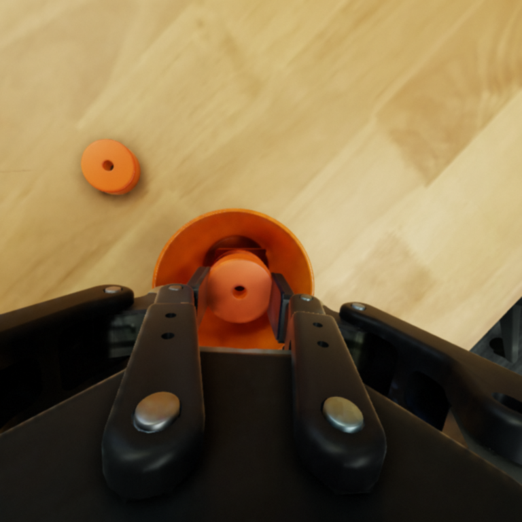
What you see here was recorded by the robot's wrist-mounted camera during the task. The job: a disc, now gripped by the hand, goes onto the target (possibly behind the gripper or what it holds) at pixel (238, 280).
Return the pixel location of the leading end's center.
(239, 284)

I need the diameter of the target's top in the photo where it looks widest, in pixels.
61 px

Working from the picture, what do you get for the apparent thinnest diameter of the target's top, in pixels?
59 px

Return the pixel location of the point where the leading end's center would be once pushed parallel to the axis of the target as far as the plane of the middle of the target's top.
(239, 280)

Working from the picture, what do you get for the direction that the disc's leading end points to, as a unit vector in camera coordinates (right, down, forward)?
[-0.09, -0.30, 0.95]

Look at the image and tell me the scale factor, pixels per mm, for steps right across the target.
1.6

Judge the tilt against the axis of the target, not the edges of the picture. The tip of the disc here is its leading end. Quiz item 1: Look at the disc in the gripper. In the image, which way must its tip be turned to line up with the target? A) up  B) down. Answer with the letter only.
B

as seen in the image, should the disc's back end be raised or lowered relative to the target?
it should be raised.

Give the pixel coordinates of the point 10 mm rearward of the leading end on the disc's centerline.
(239, 292)

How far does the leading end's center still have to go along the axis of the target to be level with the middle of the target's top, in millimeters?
Unclear when looking along the axis: about 7 to 23 mm. A side view would settle it.

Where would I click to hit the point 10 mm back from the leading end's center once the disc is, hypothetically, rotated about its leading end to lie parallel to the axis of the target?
(240, 288)

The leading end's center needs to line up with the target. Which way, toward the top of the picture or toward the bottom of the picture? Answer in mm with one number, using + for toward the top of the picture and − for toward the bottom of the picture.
+0.1
